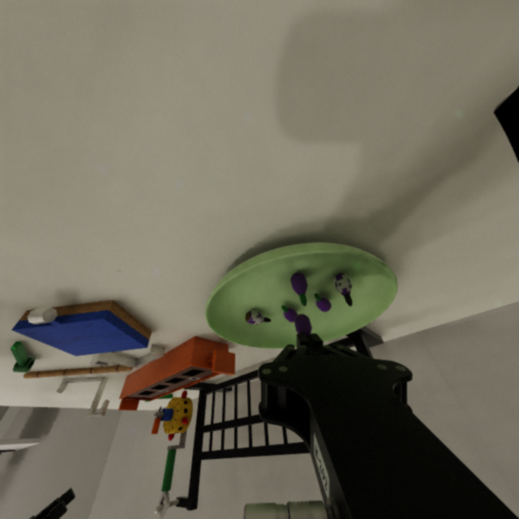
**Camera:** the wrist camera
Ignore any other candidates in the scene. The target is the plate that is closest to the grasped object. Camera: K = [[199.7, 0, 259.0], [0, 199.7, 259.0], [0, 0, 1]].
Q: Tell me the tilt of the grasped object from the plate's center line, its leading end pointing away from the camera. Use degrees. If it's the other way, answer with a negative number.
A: 7
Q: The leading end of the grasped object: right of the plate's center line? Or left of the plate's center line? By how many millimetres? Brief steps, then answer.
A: Leading end at (301, 316), plate at (298, 316)
Gap along the axis ≈ 6.4 mm
Pushed straight in, it lands at (299, 311)
Its miss has a component of 1.9 px right
Scale that way ≈ 0.96 px/mm
Offset = 1.9 / 0.96 = 2.0 mm
Final answer: Right, 2.0 mm
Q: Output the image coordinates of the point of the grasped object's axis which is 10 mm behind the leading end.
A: (303, 325)
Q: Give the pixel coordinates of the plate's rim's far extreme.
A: (305, 345)
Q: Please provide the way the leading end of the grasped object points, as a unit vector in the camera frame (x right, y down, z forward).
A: [-0.05, -0.65, 0.76]
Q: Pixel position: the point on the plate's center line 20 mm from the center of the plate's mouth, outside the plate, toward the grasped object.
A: (303, 334)
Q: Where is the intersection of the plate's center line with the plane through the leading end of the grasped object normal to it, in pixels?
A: (300, 321)
